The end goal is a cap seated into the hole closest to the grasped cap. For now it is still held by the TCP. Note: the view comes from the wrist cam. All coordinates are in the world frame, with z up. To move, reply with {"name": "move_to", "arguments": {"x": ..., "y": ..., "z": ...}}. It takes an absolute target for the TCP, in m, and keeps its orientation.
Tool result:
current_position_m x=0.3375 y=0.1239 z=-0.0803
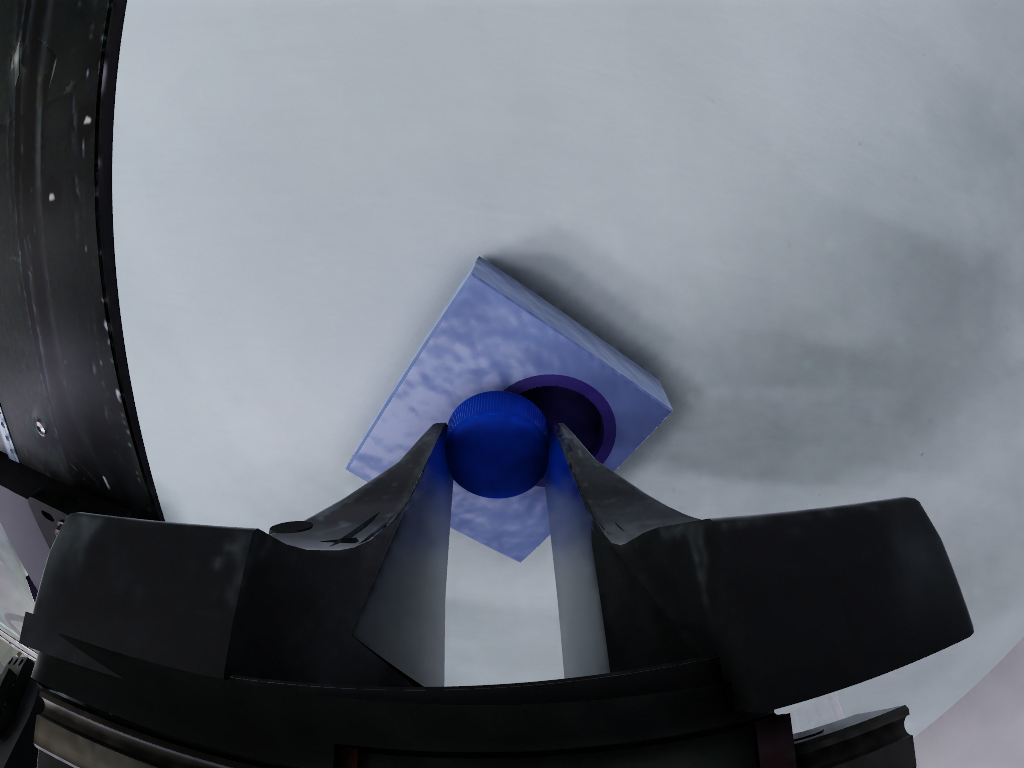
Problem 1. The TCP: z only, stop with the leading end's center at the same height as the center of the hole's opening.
{"name": "move_to", "arguments": {"x": 0.3375, "y": 0.1239, "z": -0.0826}}
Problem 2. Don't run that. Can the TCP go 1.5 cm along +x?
{"name": "move_to", "arguments": {"x": 0.3525, "y": 0.1239, "z": -0.0803}}
